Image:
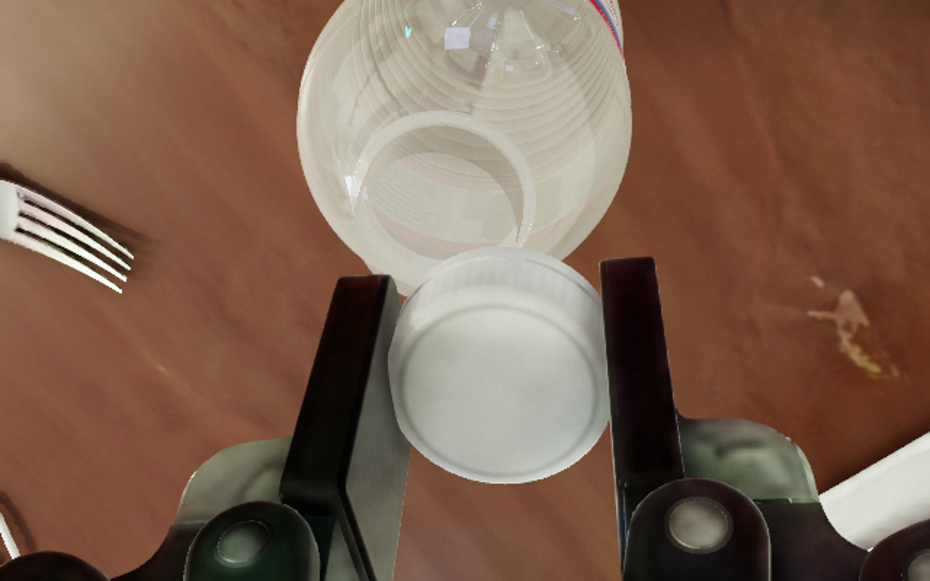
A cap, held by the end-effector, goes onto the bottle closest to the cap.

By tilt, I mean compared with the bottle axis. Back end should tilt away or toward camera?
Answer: away
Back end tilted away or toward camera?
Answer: toward
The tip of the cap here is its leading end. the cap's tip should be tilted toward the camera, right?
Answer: yes
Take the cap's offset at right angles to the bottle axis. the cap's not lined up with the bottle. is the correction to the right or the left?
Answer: to the left
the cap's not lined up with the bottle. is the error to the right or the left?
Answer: to the right
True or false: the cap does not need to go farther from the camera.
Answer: True
